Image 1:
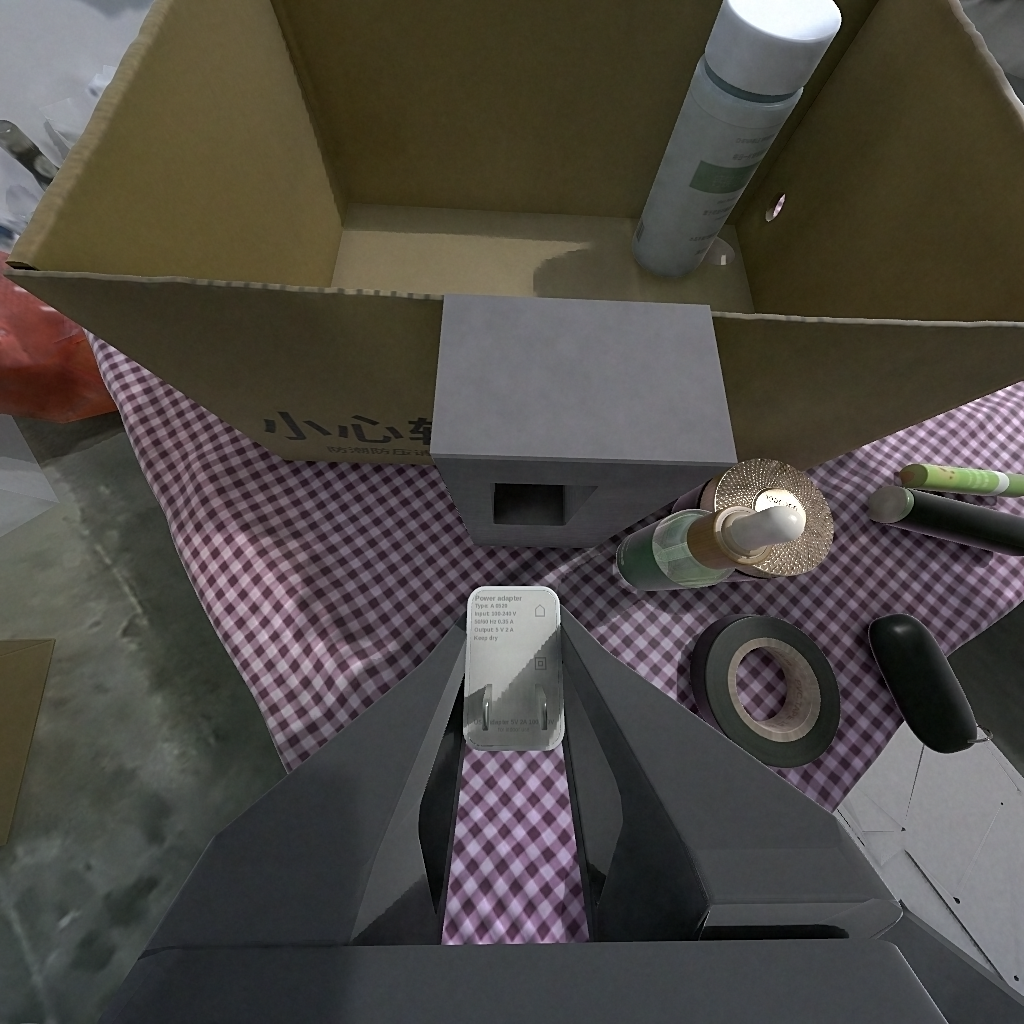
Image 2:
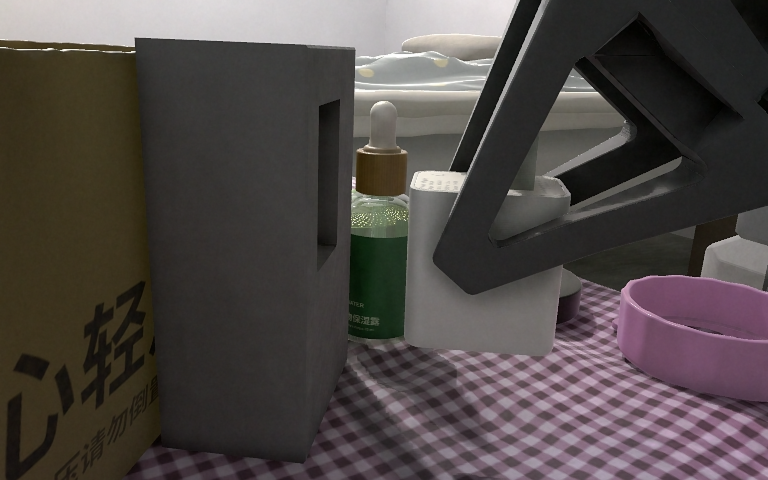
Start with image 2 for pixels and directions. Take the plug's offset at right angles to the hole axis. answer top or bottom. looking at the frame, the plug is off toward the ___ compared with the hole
bottom

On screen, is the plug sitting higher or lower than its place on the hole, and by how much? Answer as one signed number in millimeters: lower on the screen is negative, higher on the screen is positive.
-19 mm

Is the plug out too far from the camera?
No

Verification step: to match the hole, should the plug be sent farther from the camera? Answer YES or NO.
YES

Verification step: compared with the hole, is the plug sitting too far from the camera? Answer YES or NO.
NO
